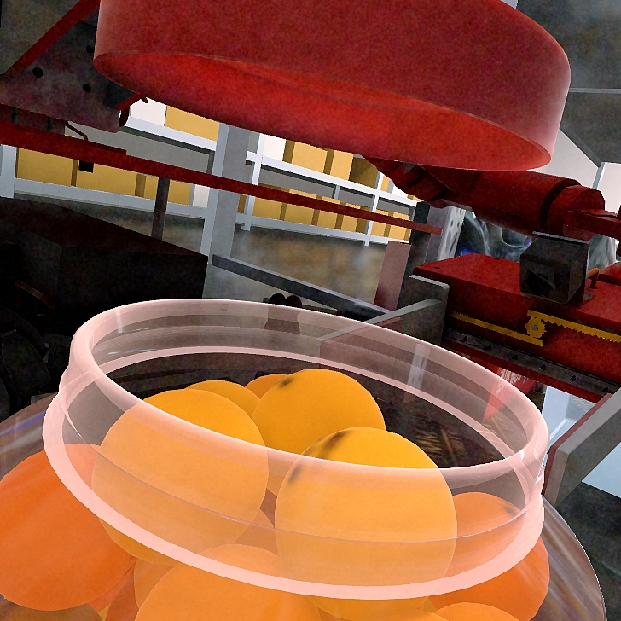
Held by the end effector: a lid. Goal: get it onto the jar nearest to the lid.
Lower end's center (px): (326, 126)
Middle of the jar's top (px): (318, 356)
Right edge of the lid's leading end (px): (532, 169)
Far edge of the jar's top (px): (321, 311)
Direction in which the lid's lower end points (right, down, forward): [-0.19, 0.96, 0.22]
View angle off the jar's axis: 74°
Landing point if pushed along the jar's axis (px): (287, 328)
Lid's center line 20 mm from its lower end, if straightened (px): (340, 54)
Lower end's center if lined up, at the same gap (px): (367, 120)
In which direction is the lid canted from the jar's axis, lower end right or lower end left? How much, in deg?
Right, 1°
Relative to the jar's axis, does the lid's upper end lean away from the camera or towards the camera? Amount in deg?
Towards, 1°
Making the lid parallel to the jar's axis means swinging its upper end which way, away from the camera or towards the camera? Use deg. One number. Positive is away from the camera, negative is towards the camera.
1
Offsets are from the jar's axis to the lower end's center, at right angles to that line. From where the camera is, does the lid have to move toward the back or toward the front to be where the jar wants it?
front
